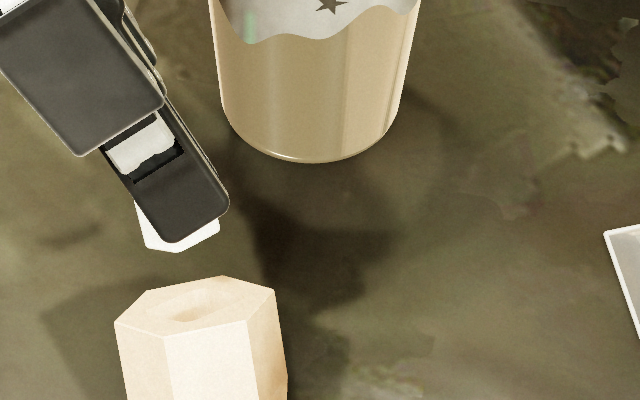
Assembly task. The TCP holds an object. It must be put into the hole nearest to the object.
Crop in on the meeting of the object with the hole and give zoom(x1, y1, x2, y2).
zoom(100, 170, 290, 360)
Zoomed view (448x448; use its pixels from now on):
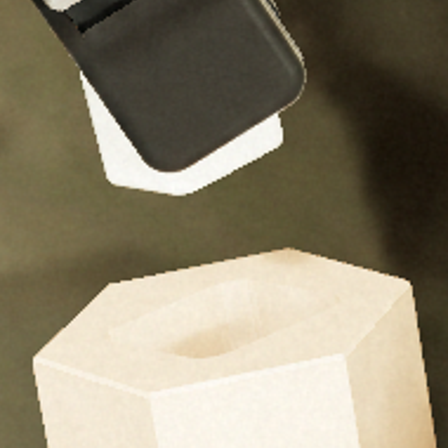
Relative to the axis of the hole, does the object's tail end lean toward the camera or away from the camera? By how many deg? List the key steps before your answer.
Leading end at [197, 163]
10 mm back along its center line: [177, 87]
If it were straight, that would be at [183, 84]
The difference has a component of 1.6 px toward the camera
At about 2.51 px/mm, that's 1.6 / 2.51 = 0.6 mm
Its tail end leans asin(0.6 / 10) = 3° that way, so its leading end points away from the camera
=> 3 deg toward
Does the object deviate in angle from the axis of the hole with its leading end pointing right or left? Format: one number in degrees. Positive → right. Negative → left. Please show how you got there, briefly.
Leading end at [197, 163]
10 mm back along its center line: [177, 87]
If it were straight, that would be at [183, 84]
The difference has a component of 6.2 px left
At about 8.42 px/mm, that's 6.2 / 8.42 = 0.7 mm
Its tail end leans asin(0.7 / 10) = 4° that way, so its leading end points right
=> +4
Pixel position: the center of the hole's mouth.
[222, 318]
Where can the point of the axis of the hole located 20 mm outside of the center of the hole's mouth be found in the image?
[196, 163]
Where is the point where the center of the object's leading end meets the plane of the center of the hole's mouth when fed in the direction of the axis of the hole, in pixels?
[223, 318]
